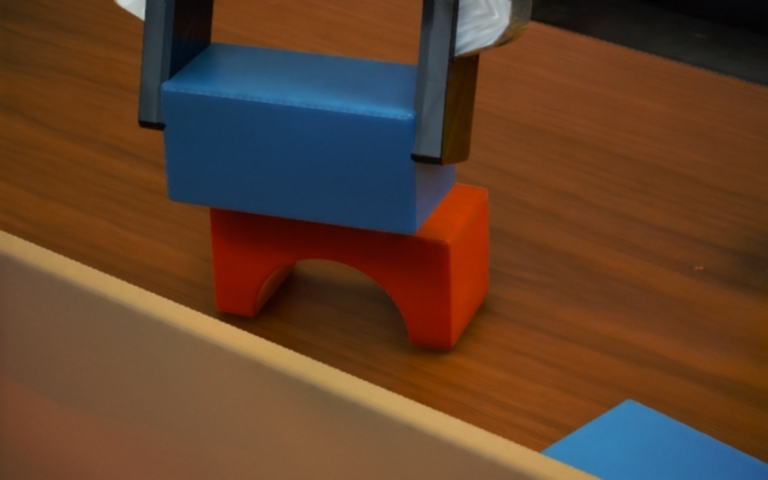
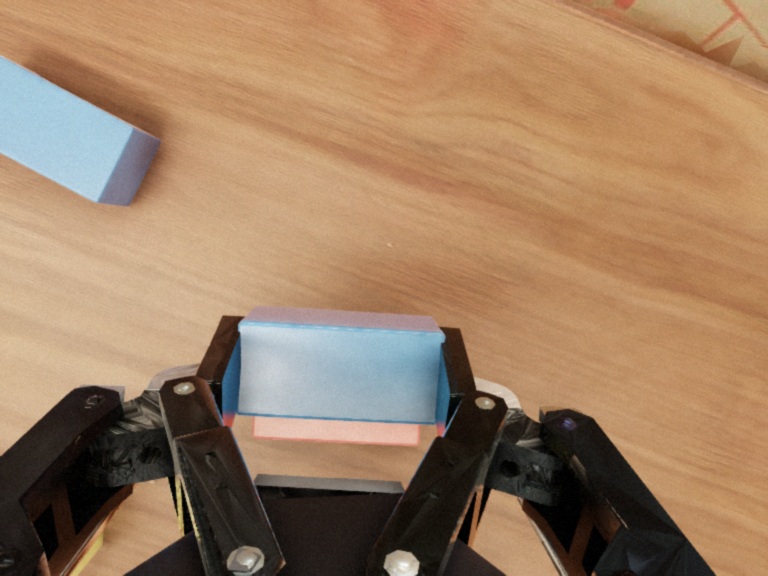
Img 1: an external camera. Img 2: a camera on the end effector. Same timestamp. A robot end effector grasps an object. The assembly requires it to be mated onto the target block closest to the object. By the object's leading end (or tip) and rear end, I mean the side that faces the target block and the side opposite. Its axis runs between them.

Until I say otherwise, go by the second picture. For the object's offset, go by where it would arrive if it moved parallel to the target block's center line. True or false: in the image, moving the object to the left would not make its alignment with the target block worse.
True

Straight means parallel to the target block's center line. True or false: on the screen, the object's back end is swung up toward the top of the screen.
False

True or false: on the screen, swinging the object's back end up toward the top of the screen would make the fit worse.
False

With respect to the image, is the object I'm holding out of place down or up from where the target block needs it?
up

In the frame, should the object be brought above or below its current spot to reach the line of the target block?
Below

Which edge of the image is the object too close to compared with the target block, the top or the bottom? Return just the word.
top
